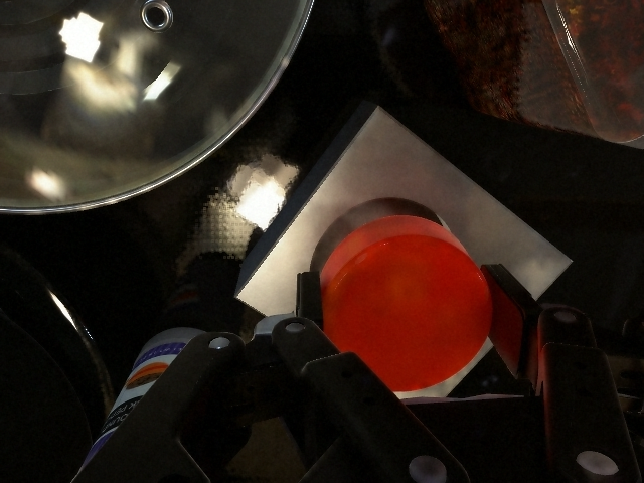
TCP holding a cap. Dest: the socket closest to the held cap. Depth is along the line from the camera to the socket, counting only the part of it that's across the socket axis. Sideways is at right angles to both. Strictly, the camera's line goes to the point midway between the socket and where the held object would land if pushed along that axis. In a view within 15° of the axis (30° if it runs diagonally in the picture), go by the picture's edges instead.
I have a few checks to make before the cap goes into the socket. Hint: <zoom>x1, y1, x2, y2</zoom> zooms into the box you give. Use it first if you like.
<zoom>210, 130, 480, 400</zoom>
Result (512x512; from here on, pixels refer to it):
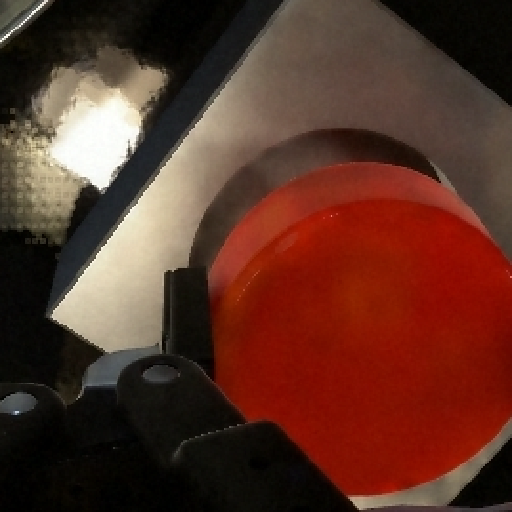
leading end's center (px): (350, 304)
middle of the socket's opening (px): (329, 267)
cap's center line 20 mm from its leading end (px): (370, 354)
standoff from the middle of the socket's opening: 12.9 mm
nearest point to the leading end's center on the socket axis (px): (342, 293)
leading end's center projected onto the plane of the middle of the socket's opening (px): (337, 278)
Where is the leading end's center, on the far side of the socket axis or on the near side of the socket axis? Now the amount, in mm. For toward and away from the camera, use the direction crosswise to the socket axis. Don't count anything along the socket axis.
far side, 2.9 mm
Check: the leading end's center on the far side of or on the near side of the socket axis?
far side
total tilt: 1.9 degrees
